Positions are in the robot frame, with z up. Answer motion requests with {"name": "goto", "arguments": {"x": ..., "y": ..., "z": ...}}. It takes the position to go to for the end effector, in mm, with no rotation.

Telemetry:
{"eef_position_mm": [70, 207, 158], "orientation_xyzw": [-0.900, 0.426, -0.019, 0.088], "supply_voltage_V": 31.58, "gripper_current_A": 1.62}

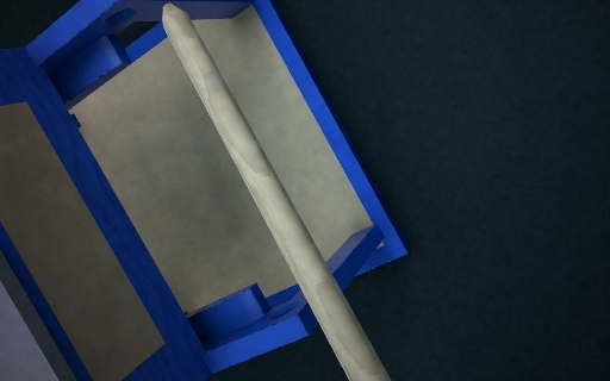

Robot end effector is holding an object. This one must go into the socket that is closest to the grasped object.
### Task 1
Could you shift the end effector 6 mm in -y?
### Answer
{"name": "goto", "arguments": {"x": 70, "y": 201, "z": 158}}
